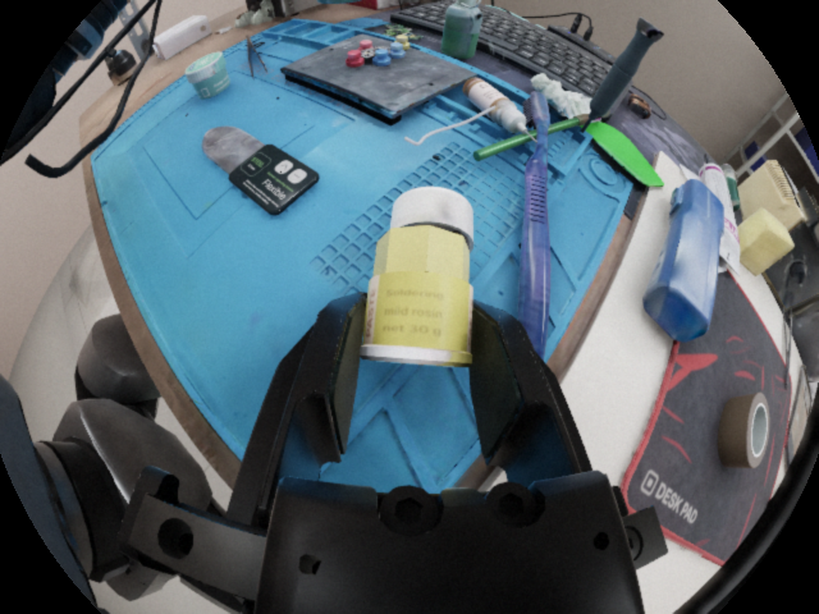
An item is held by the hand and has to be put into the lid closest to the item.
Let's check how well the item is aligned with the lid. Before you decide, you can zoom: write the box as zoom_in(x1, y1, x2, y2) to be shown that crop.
zoom_in(250, 80, 670, 500)
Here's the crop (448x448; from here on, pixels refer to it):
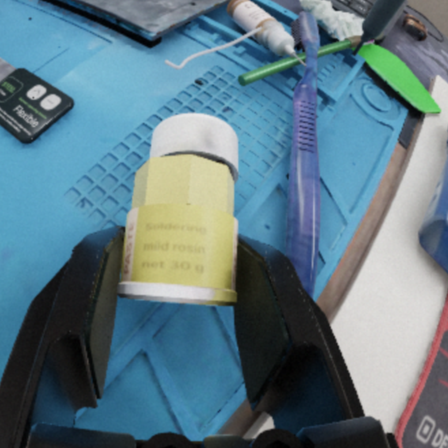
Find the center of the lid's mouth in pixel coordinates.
(193, 175)
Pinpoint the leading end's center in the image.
(185, 176)
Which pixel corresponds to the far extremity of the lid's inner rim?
(191, 194)
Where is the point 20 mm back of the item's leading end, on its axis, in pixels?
(180, 240)
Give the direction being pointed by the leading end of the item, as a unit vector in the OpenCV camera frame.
[0.08, -0.98, 0.19]
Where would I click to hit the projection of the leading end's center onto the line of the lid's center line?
(191, 203)
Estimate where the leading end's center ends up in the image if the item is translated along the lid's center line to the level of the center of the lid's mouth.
(187, 145)
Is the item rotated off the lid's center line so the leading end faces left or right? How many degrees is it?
0.1 degrees right
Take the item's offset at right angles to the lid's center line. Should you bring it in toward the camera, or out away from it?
Out away from it
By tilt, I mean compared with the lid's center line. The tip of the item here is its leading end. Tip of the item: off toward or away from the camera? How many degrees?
Toward, 6.0°
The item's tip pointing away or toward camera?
toward
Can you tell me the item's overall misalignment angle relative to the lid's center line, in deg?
6.0
